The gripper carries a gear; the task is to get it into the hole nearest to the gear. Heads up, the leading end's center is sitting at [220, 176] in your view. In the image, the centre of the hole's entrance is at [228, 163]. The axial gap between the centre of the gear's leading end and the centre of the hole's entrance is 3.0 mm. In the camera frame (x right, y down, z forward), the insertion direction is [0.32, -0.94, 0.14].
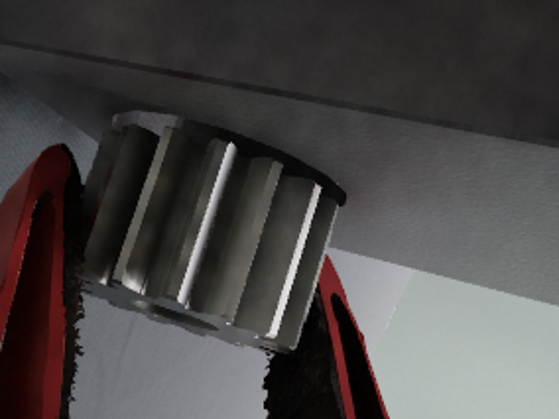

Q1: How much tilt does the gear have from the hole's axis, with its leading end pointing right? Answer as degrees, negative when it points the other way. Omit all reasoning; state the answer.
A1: -1
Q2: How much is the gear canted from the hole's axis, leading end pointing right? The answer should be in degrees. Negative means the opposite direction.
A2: -1
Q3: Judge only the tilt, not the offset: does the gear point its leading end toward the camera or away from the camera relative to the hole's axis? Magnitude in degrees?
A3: 3° away
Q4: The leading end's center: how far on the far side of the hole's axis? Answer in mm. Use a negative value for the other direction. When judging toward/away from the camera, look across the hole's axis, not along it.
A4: -2.1
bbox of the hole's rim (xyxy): [113, 111, 346, 209]
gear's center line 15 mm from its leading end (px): [193, 257]
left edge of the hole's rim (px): [111, 122]
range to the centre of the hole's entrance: 16.3 cm
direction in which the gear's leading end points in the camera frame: [0.30, -0.93, 0.19]
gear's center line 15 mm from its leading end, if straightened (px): [191, 258]
